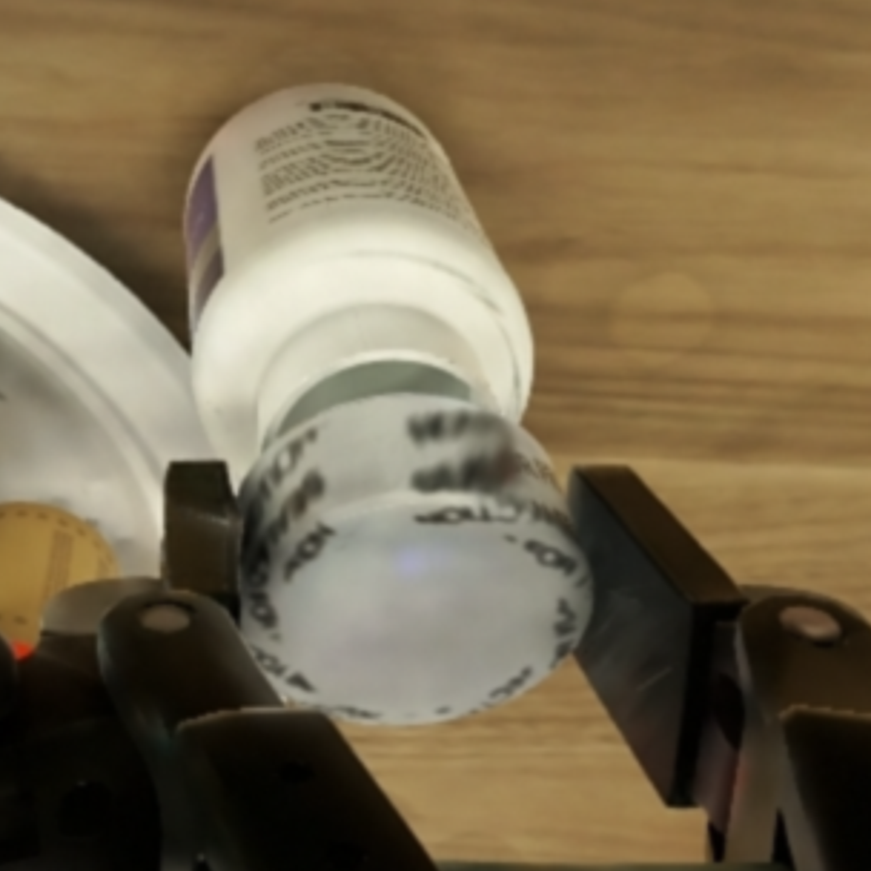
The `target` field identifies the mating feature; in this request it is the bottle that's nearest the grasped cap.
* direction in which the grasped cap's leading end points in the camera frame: [-0.01, -0.62, 0.79]
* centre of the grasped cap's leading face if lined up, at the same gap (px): [393, 489]
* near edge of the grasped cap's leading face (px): [359, 391]
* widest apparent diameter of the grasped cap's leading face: 323 px
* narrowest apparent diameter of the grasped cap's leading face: 218 px
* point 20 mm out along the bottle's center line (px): [412, 561]
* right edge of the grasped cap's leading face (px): [552, 472]

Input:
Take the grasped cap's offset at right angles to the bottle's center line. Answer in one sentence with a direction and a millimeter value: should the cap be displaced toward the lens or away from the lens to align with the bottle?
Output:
It should be displaced 2.1 mm toward the lens.

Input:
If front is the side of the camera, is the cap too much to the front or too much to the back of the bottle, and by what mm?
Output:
Too much to the back, 2.1 mm.
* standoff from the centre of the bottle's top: 6.1 mm
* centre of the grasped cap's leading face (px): [391, 505]

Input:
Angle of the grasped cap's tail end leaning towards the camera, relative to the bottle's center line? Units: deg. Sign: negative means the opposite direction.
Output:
-12

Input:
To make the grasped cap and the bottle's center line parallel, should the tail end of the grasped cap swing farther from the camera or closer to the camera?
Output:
closer
